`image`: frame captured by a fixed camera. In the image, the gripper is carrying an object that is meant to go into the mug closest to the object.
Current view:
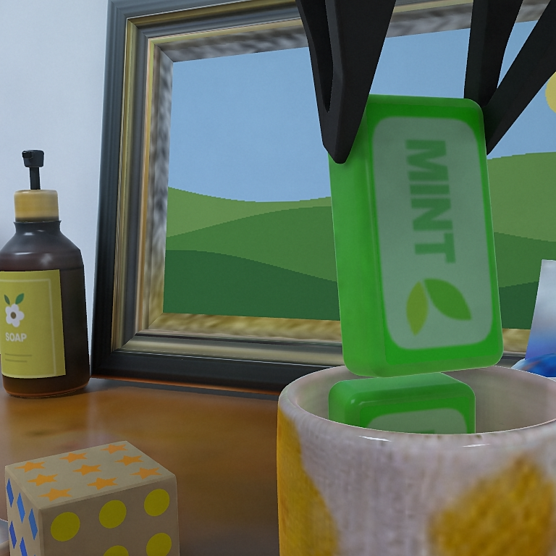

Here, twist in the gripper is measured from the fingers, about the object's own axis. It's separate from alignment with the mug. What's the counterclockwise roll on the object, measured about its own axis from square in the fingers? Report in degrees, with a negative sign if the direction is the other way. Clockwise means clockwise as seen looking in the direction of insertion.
6
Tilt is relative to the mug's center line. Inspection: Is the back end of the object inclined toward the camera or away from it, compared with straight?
The back end is inclined 9° away from the camera.
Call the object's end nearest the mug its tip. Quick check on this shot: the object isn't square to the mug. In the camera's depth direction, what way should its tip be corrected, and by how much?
Away from the camera, 9°
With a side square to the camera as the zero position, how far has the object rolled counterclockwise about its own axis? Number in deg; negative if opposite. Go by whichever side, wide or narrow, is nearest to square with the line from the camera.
32
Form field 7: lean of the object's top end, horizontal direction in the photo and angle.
Left, 4°
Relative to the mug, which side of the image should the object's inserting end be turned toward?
Left
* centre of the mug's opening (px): (426, 390)
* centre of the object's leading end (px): (424, 371)
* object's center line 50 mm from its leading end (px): (411, 214)
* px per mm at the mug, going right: 3.2
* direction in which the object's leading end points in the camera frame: [0.07, 1.00, -0.06]
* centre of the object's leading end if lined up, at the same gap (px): (425, 371)
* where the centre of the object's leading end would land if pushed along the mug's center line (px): (424, 390)
